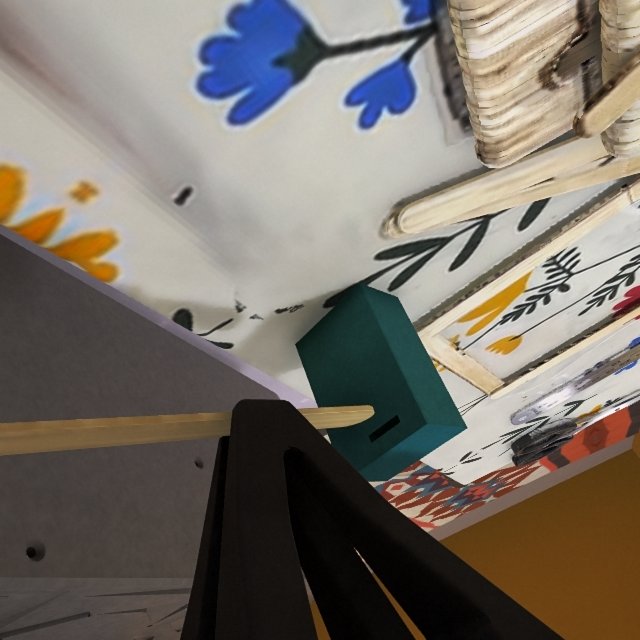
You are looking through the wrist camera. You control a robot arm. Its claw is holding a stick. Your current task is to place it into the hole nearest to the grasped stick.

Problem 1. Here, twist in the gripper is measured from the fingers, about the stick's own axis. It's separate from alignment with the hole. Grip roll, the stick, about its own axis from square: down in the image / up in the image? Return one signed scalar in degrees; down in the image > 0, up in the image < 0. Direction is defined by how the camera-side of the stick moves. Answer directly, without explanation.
+11
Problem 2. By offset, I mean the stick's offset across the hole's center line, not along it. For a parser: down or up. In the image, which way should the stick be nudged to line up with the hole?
down
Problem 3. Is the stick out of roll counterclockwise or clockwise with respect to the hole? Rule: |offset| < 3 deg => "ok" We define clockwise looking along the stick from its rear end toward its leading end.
clockwise
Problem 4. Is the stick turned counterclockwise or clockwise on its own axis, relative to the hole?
clockwise
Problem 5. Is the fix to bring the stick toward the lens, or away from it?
Away from the lens, 2 mm.
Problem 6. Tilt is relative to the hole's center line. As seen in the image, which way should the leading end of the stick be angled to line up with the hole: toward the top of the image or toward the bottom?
bottom
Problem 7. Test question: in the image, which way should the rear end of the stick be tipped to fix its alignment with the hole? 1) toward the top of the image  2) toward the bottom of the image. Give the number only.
1
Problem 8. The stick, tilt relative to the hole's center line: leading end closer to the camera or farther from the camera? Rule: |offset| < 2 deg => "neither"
closer
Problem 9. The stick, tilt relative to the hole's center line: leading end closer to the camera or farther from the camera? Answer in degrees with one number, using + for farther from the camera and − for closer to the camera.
-4
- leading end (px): (368, 415)
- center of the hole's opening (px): (384, 429)
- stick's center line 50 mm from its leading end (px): (212, 425)
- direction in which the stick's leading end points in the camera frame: [0.77, 0.07, 0.64]
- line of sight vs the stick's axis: 45 deg
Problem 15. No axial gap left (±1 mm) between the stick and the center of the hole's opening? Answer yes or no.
no
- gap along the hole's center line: 10 mm
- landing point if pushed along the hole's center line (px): (389, 417)
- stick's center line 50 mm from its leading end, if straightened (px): (223, 399)
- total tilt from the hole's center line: 8 deg
